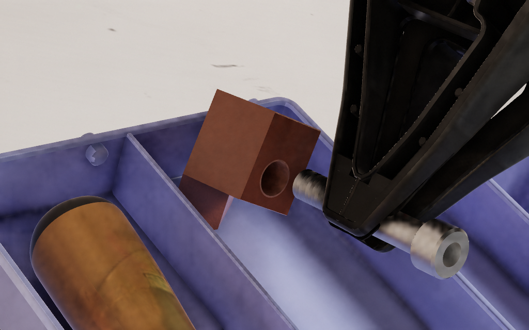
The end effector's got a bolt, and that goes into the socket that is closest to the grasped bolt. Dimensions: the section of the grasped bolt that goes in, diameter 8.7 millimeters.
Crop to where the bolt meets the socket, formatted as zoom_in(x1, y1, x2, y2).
zoom_in(230, 120, 330, 220)
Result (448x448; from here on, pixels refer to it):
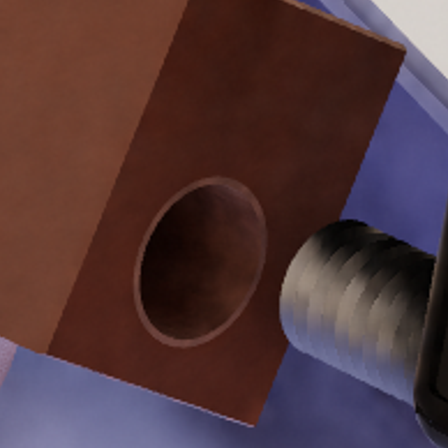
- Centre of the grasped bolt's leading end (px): [325, 283]
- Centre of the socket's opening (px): [200, 262]
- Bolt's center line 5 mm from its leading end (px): [380, 310]
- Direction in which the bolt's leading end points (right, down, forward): [-0.65, -0.31, 0.69]
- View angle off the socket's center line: 46°
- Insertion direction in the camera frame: [-0.66, -0.28, 0.70]
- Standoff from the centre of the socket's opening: 1.0 cm
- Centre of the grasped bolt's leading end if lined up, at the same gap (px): [311, 310]
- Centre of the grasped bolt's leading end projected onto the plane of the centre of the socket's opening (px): [214, 235]

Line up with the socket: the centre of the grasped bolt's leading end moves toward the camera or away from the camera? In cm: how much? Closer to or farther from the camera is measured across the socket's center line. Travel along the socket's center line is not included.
0.0 cm
